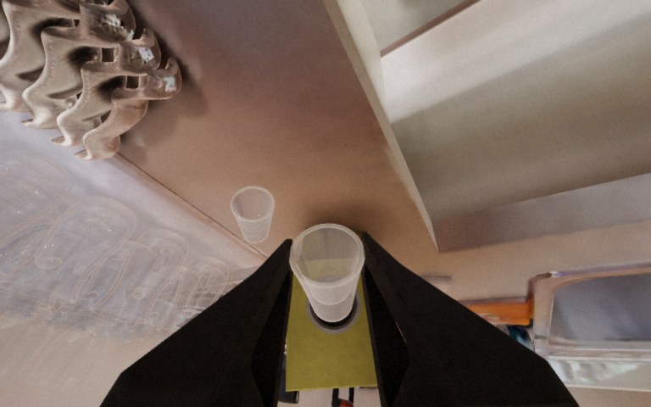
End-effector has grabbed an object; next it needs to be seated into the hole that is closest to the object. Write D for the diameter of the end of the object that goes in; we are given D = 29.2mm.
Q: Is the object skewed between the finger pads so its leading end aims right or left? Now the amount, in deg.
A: right, 4 degrees

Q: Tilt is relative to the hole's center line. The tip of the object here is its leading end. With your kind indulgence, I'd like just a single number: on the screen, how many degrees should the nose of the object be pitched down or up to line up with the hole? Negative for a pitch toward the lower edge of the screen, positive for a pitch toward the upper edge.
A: +21°

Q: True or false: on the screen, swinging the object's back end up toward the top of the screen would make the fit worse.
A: True

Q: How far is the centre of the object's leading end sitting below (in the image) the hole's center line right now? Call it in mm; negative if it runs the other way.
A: -1
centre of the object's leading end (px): x=332, y=301
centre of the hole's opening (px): x=333, y=302
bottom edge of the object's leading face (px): x=332, y=322
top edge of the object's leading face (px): x=332, y=281
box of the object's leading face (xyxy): [312, 281, 353, 322]
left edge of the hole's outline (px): x=309, y=302
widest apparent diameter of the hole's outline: 52 px
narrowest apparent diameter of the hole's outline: 48 px
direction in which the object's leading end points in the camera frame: [0.07, 0.72, 0.69]

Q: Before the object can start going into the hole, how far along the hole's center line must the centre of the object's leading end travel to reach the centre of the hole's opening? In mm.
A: Hard to tell from nearly end-on: probably 0 to 14 mm. A look from the side would settle it.
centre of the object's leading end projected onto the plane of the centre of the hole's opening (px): x=332, y=301
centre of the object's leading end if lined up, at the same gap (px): x=333, y=302
